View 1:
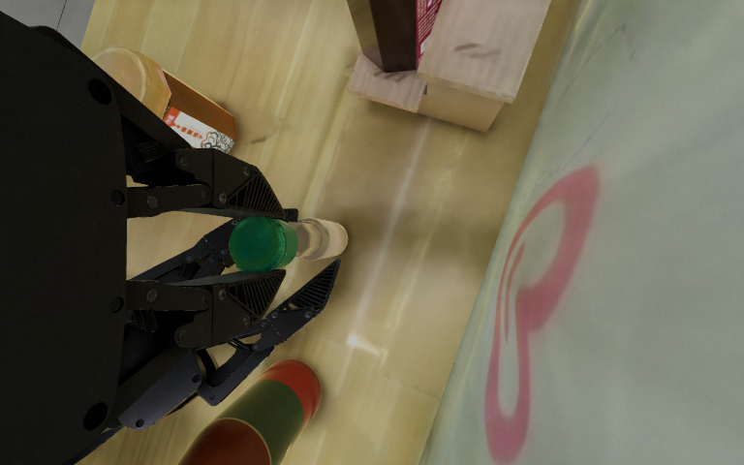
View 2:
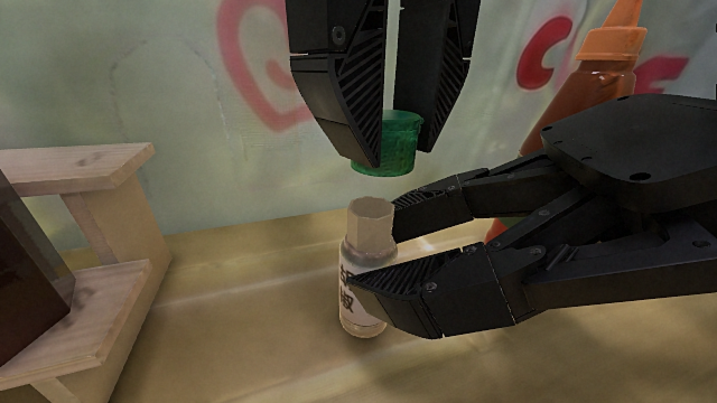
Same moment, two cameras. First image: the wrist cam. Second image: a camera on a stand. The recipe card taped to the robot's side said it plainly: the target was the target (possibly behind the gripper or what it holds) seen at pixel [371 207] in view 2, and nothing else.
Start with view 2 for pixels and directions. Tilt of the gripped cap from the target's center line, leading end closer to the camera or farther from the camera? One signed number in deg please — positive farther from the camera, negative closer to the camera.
-1
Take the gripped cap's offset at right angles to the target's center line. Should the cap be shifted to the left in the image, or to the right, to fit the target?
It should be shifted to the left.
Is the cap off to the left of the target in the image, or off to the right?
It's off to the right.
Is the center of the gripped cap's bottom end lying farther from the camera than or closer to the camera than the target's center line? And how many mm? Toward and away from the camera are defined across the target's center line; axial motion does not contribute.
0.6 mm farther
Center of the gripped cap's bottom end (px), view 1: [275, 244]
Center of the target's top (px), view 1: [293, 239]
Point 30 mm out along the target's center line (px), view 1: [275, 239]
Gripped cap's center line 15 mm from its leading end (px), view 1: [264, 244]
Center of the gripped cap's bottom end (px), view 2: [381, 165]
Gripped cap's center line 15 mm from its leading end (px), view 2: [383, 137]
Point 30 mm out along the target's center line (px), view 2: [374, 157]
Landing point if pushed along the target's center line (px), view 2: [378, 207]
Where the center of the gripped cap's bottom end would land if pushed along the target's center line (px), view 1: [291, 243]
